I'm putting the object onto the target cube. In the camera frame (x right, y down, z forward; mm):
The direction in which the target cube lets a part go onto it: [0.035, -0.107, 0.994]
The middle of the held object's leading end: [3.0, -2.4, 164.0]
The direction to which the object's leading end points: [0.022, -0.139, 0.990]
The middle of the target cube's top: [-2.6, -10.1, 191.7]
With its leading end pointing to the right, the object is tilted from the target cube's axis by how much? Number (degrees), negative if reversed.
-1
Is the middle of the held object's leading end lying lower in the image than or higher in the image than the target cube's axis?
Lower
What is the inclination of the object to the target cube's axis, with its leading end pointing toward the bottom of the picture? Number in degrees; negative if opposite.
-2
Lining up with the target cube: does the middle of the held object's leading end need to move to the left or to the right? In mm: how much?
Left, 6.6 mm
